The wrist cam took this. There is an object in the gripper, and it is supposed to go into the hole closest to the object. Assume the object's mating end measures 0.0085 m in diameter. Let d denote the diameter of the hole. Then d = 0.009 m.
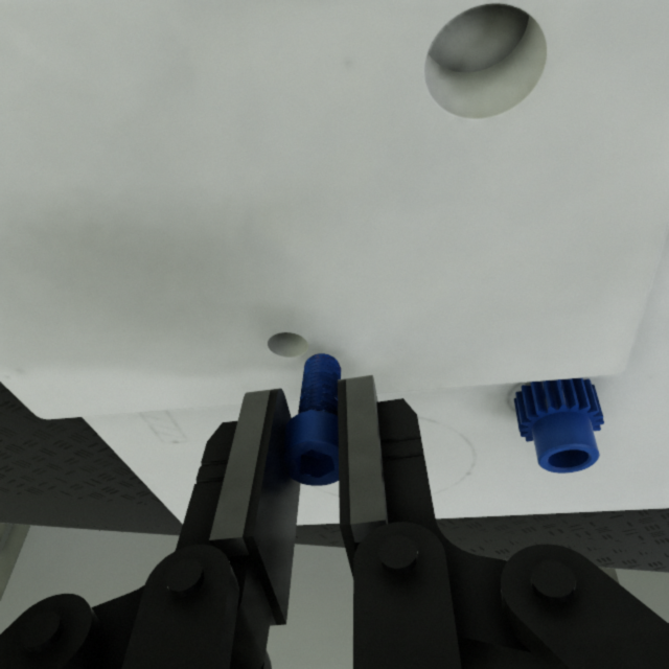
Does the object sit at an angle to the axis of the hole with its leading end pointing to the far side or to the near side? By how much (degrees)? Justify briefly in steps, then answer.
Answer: Leading end at [322, 367]
20 mm back along its center line: [318, 434]
If it were straight, that would be at [318, 448]
The difference has a component of 11.5 px to the near side
At about 2.48 px/mm, that's 11.5 / 2.48 = 4.6 mm
Its rear end leans asin(4.6 / 20) = 13° that way, so its leading end points to the far side
Final answer: 13° to the far side
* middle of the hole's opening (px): [287, 345]
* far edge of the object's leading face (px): [321, 381]
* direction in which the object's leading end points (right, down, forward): [0.03, -0.61, 0.79]
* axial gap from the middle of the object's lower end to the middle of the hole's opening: 4.9 mm
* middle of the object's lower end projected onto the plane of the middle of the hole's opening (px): [323, 350]
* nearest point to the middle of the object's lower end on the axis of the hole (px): [286, 363]
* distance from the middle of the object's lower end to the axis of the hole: 8.2 mm
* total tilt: 13°
